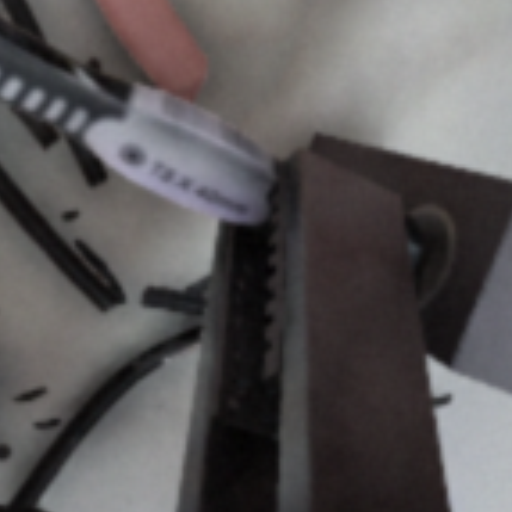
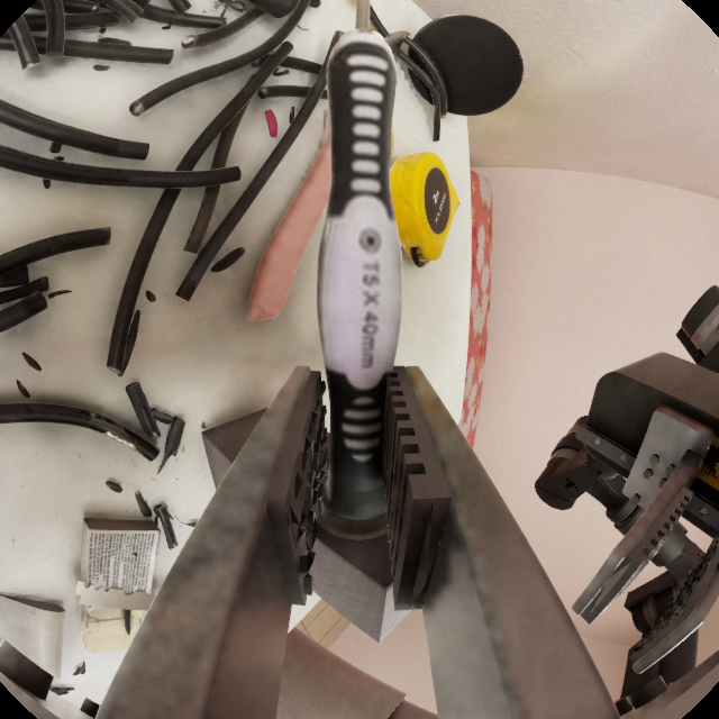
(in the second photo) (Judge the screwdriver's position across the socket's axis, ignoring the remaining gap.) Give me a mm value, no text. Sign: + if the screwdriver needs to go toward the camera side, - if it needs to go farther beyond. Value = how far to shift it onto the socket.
-2.4
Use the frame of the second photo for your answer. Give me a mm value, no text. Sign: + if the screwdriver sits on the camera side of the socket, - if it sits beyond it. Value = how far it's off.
2.4
